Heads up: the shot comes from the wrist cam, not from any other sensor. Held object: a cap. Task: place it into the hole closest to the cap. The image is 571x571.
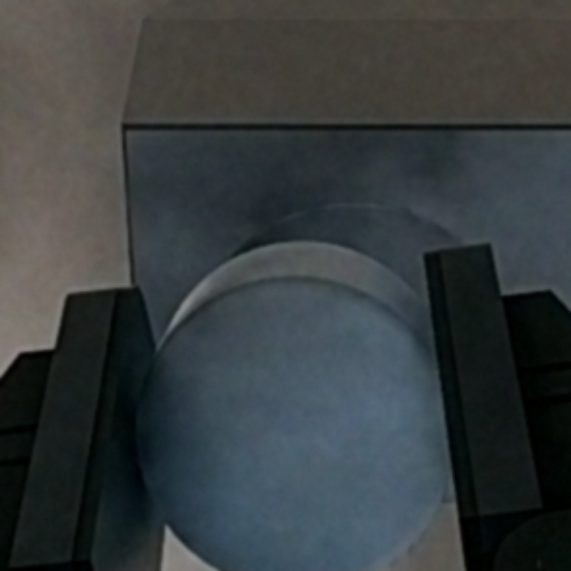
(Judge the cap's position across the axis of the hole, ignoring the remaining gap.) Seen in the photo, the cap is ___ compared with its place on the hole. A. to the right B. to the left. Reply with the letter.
B
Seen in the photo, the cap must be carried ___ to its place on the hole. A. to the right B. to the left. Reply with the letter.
A
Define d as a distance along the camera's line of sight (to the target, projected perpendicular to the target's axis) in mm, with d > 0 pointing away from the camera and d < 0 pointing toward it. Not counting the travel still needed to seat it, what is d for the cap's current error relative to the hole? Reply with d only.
-10
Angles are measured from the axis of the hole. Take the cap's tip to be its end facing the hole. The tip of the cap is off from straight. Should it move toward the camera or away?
toward
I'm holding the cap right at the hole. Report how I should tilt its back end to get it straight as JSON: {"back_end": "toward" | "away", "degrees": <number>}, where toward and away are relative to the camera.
{"back_end": "away", "degrees": 23}
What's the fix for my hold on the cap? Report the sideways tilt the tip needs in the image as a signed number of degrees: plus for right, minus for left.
-2°
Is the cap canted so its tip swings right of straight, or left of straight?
Right
